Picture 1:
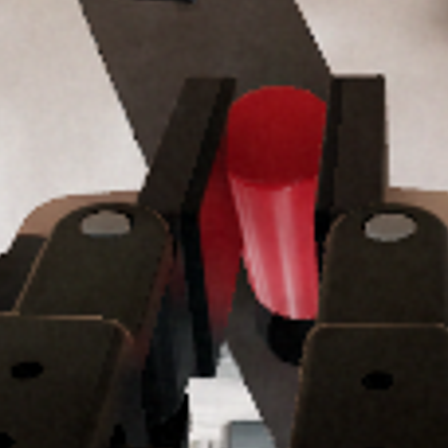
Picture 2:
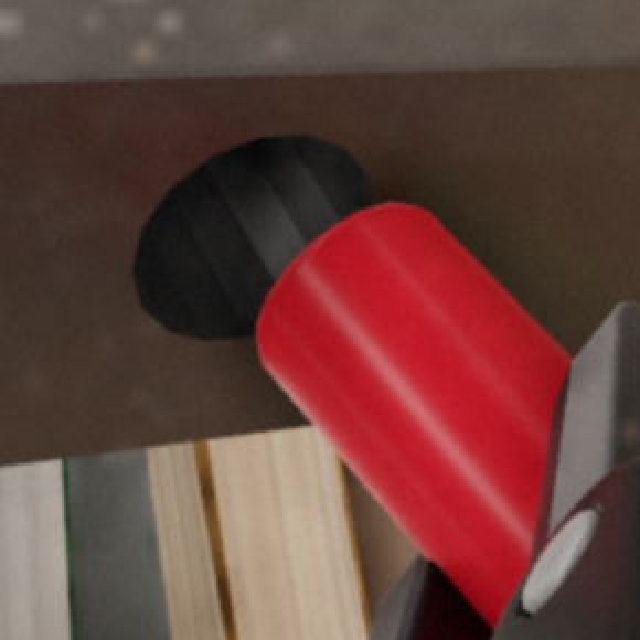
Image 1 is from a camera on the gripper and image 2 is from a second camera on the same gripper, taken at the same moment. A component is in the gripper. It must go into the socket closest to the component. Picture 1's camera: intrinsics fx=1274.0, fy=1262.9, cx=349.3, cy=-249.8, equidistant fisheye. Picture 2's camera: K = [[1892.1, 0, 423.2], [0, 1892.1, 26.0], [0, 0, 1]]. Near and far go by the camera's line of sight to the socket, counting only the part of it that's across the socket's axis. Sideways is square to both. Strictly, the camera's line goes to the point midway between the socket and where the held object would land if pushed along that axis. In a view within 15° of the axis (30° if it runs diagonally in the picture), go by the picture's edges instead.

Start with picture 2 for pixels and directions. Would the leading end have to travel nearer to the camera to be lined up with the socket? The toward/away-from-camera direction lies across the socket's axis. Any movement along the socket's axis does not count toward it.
yes

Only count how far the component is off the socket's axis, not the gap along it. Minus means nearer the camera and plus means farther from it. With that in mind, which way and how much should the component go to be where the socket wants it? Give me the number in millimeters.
-4 mm

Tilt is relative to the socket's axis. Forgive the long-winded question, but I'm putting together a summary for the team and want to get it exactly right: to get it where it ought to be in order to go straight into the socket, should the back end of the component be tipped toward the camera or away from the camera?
Toward

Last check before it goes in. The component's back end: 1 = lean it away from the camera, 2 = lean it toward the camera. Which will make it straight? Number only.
2

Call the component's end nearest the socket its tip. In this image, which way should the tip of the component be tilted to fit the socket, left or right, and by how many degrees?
Right, 9 degrees

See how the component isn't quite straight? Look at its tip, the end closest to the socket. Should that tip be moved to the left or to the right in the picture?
Right
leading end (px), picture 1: (304, 276)
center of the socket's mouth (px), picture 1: (314, 312)
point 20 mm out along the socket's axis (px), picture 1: (306, 290)
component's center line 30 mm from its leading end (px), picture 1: (284, 173)
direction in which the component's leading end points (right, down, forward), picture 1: [0.05, 0.76, 0.65]
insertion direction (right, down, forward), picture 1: [0.02, 0.56, 0.83]
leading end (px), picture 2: (338, 279)
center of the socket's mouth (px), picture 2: (255, 240)
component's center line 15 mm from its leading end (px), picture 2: (479, 435)
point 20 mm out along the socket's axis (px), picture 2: (379, 448)
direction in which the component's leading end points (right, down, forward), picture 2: [-0.62, -0.59, 0.53]
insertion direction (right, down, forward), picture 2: [-0.43, -0.53, 0.73]
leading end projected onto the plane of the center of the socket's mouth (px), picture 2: (317, 246)
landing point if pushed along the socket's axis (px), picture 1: (305, 280)
